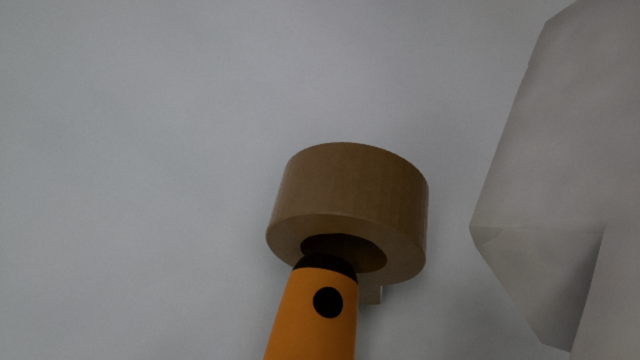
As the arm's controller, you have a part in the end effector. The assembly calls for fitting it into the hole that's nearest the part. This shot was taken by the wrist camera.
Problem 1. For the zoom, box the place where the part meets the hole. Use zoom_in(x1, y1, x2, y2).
zoom_in(220, 160, 420, 360)
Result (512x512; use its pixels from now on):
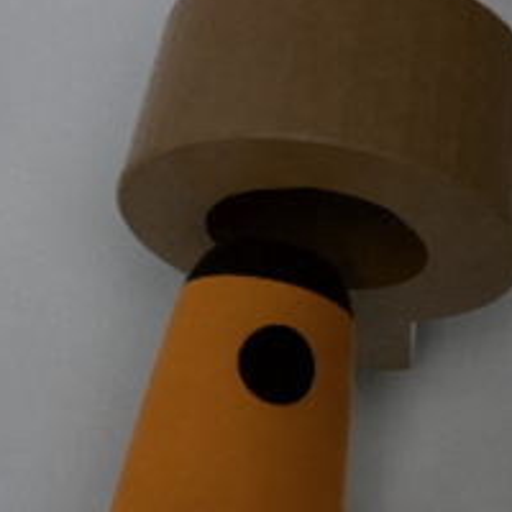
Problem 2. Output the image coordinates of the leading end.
(274,265)
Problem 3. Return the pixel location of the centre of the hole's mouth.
(315,243)
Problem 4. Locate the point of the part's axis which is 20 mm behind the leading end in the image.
(244,424)
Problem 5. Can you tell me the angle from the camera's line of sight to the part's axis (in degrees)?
68°
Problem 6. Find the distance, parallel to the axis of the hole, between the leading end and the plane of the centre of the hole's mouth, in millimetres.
1.5 mm
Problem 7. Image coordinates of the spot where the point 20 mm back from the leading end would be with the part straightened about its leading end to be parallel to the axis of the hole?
(244,424)
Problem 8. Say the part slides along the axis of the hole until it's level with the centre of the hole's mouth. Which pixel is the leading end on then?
(276,255)
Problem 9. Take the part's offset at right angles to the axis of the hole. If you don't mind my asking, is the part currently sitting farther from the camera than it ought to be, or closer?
farther
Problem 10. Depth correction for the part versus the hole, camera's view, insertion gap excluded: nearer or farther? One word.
nearer
